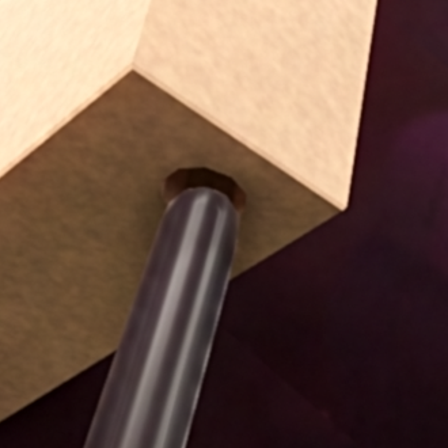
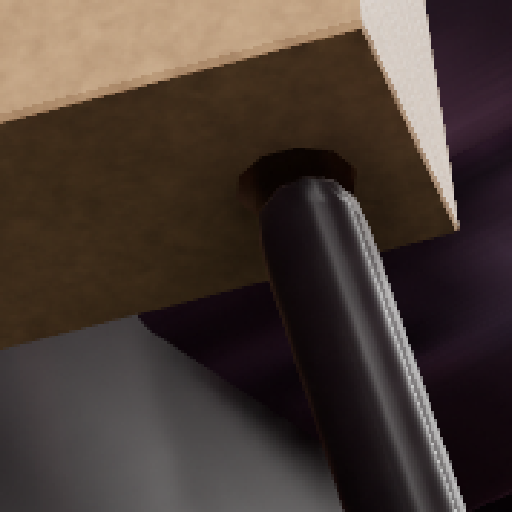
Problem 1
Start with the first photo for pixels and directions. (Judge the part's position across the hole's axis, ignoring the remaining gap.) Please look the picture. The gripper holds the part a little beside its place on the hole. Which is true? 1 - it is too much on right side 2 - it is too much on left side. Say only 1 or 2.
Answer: 1
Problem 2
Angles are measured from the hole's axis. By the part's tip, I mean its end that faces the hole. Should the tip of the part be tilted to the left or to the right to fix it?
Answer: The tip should be tilted to the left.
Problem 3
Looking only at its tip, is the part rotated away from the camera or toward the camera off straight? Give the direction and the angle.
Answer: Away from the camera, 12°
